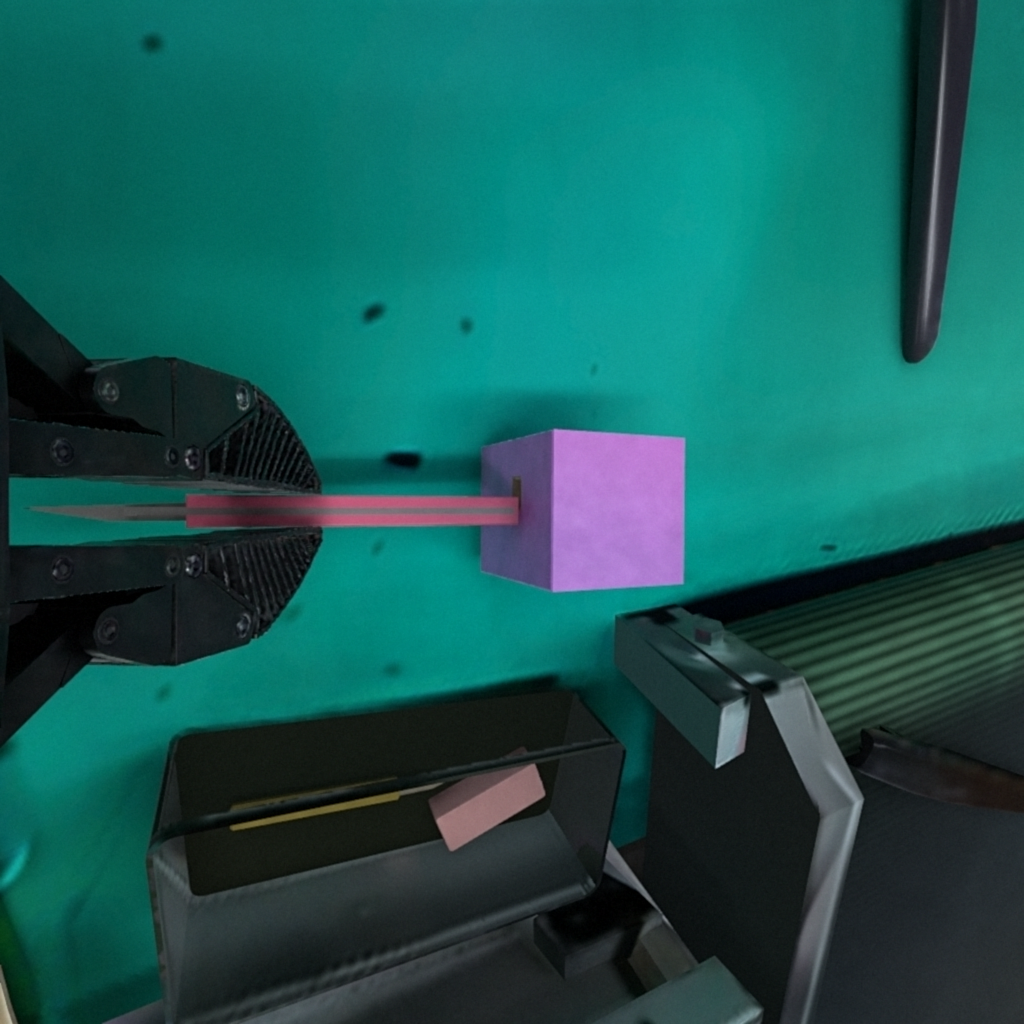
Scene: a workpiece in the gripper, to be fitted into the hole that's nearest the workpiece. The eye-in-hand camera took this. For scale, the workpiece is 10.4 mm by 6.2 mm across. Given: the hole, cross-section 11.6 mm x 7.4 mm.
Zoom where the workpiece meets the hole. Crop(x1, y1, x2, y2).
crop(430, 460, 540, 570)
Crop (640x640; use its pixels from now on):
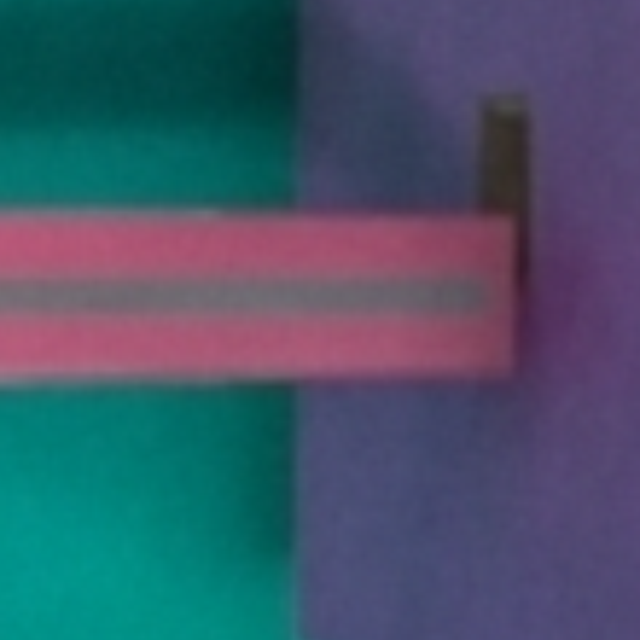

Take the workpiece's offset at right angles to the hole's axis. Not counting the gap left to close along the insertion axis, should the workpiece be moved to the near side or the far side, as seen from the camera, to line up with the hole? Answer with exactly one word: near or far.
far

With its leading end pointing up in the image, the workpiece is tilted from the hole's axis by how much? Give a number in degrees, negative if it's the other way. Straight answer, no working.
0

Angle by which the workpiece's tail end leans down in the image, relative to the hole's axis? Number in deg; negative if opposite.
0

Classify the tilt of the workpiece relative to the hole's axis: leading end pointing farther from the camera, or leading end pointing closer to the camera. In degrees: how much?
3° closer

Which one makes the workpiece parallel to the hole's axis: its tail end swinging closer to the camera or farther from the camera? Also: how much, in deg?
3° closer
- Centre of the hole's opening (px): [505, 197]
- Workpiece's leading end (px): [501, 294]
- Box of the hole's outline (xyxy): [481, 106, 529, 285]
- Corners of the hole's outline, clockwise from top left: [482, 111], [529, 106], [528, 285], [481, 285]
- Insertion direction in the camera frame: [0.91, 0.00, 0.41]
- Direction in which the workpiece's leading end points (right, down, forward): [0.93, 0.00, 0.36]
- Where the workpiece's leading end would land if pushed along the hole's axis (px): [519, 294]
